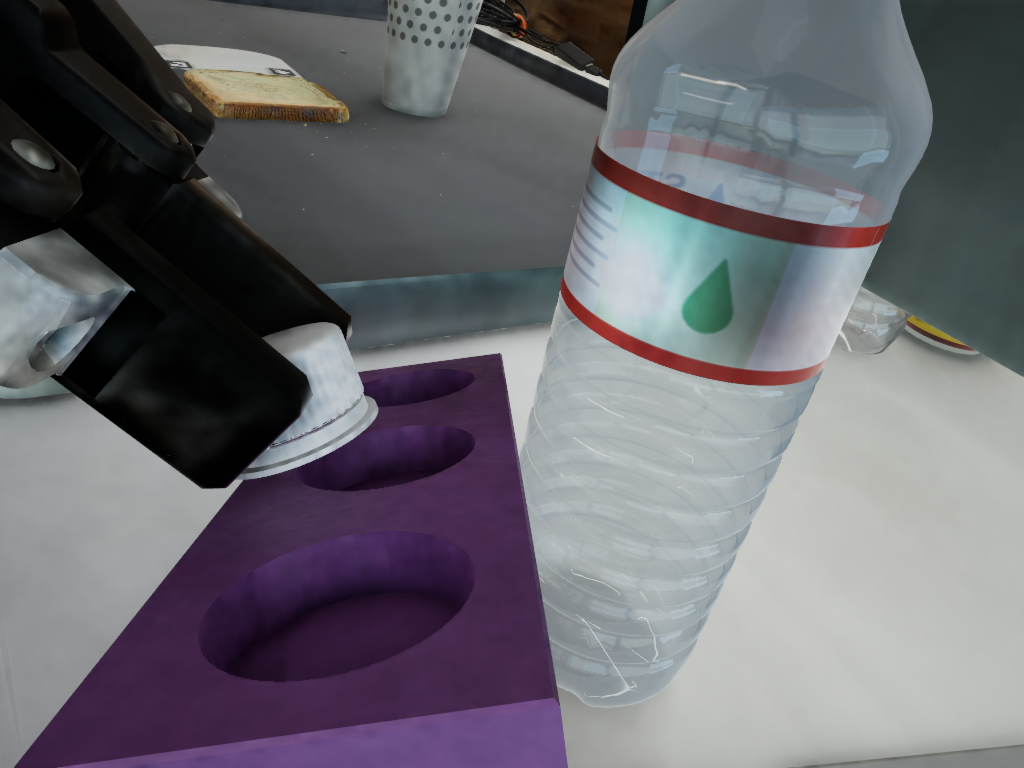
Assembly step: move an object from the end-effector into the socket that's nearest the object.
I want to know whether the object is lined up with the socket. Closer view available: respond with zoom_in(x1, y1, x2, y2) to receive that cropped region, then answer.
zoom_in(80, 120, 670, 710)
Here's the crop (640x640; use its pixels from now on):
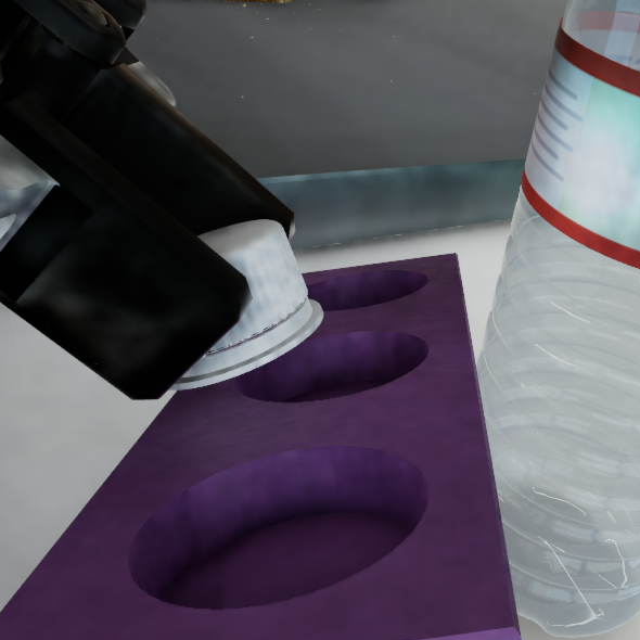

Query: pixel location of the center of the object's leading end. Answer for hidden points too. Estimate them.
(240, 346)

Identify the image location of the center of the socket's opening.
(333, 362)

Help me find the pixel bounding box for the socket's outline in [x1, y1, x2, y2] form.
[234, 330, 428, 402]

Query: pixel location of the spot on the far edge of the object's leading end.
(239, 320)

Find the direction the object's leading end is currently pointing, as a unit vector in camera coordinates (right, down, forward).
[0.29, 0.90, 0.33]

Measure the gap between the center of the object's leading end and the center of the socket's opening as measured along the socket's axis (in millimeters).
8

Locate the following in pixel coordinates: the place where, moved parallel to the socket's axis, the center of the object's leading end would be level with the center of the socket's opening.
(251, 397)

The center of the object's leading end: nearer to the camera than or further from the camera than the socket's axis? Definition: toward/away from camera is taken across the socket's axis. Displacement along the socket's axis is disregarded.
Nearer

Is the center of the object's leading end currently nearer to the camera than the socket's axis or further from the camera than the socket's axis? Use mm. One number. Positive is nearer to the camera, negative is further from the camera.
+8

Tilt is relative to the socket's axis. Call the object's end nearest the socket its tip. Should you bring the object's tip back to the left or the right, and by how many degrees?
The left, 11°

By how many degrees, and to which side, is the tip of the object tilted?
11° to the right

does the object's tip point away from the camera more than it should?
yes

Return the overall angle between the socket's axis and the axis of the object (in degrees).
11
